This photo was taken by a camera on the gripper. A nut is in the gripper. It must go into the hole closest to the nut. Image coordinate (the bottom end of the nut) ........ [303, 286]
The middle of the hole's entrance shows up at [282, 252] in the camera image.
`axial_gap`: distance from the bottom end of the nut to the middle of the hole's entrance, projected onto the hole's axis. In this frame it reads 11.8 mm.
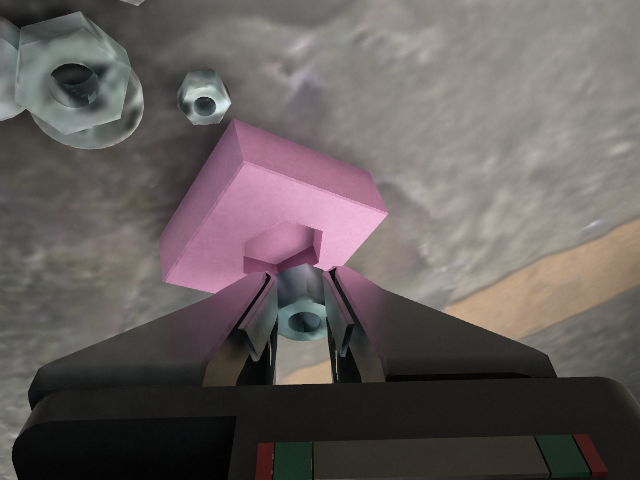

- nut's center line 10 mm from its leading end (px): [304, 318]
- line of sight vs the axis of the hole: 48°
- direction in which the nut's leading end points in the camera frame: [-0.04, -0.72, 0.70]
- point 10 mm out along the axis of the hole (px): [290, 281]
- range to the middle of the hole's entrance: 16.2 cm
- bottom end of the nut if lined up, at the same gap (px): [292, 287]
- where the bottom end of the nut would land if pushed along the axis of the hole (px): [293, 251]
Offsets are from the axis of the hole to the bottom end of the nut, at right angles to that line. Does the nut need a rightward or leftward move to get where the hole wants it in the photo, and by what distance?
Leftward, 2.8 mm
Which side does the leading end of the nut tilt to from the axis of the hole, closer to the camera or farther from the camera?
farther
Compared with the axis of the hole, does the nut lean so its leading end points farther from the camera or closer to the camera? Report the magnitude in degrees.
2° farther
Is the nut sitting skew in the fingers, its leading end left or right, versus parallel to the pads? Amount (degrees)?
1° left
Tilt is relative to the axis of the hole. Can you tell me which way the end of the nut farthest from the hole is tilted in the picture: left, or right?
Left
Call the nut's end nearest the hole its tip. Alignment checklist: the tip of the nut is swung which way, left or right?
right
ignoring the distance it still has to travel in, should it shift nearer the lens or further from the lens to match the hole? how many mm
nearer the lens, 0.8 mm
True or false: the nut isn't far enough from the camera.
False
